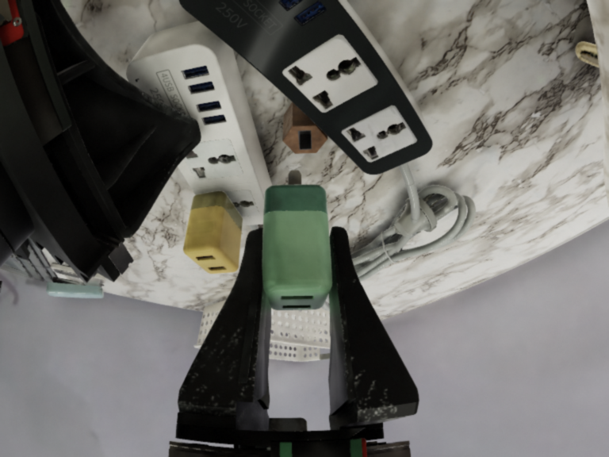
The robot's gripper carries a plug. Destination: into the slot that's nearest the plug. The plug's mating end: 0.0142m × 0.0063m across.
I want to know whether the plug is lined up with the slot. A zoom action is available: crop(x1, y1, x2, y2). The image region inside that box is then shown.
crop(140, 50, 400, 310)
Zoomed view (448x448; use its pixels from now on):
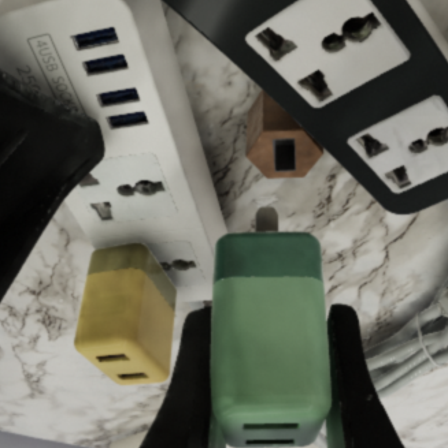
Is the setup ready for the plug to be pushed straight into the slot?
No. Tilt the plug's back end 4° closer to the camera, pivoting on its leading end. Turn it 4° counterclockwise, as seen from its back end. Move the plug 6 mm right and 9 mm farther from the camera. Then slide it straight in.
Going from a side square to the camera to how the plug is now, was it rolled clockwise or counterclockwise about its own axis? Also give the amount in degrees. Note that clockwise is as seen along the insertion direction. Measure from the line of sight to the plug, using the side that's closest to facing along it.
1° clockwise
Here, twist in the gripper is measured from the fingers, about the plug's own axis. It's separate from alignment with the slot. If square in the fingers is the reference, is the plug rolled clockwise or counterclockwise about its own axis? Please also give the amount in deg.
1° clockwise
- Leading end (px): (266, 220)
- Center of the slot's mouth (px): (284, 155)
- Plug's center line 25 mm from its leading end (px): (267, 297)
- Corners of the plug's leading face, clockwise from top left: (257, 206), (276, 206), (275, 234), (257, 234)
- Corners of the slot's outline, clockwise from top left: (273, 140), (294, 139), (295, 169), (275, 170)
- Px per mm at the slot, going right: 2.9
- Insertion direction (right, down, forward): [-0.01, -0.87, 0.49]
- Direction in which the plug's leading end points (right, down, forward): [-0.03, -0.90, 0.43]
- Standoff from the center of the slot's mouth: 36 mm
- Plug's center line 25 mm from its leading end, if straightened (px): (266, 294)
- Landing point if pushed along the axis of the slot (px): (267, 136)
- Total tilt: 4°
